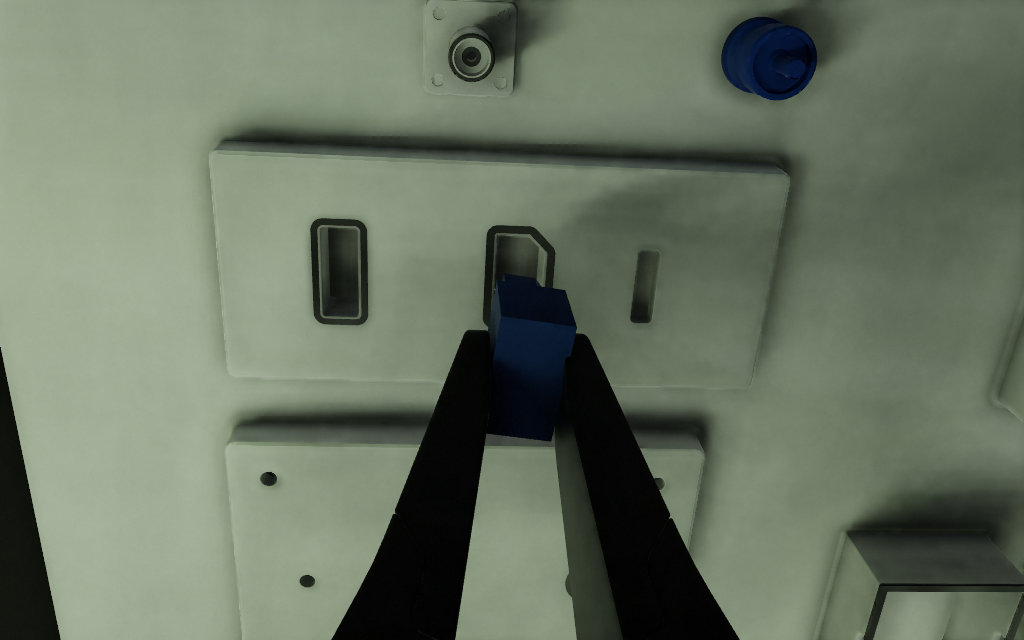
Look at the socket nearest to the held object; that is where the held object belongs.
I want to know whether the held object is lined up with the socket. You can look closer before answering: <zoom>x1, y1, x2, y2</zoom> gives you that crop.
<zoom>400, 220, 620, 440</zoom>
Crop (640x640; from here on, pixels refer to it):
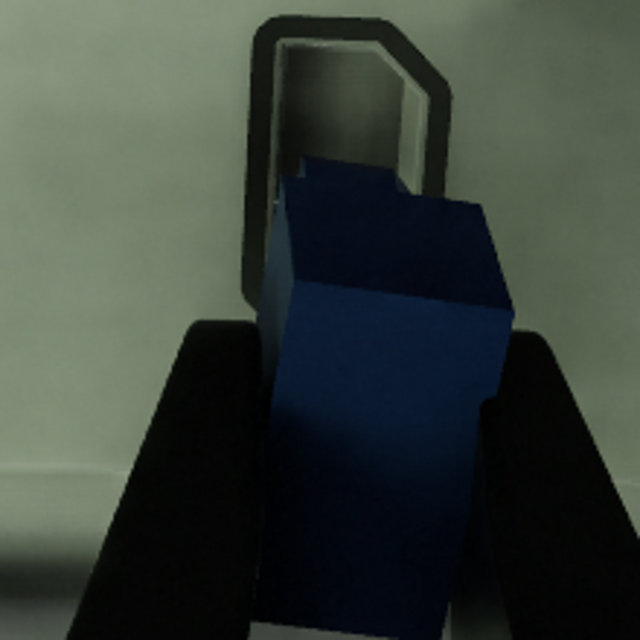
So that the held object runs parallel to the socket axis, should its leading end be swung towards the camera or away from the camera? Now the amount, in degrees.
Towards, 1 deg
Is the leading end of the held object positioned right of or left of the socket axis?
Left
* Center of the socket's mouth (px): [346, 170]
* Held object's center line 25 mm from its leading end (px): [368, 459]
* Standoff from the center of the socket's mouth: 19.0 mm
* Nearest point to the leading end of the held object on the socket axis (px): [366, 275]
